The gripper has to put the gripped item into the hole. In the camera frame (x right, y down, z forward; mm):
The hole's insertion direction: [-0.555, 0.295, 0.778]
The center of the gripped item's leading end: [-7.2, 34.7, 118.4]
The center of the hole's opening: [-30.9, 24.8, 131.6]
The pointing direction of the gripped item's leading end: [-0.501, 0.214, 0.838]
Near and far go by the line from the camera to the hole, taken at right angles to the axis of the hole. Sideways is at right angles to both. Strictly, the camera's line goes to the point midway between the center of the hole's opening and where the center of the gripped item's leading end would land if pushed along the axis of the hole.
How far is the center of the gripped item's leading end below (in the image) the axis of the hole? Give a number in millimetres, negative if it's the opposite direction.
17.6

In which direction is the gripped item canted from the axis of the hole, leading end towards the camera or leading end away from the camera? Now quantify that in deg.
away, 4.9°

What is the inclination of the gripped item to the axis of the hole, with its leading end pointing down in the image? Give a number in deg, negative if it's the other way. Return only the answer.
-4.4

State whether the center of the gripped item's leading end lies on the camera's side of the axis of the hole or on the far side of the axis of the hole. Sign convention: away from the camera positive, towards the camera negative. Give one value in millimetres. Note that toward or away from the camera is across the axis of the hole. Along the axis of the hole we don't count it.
10.1
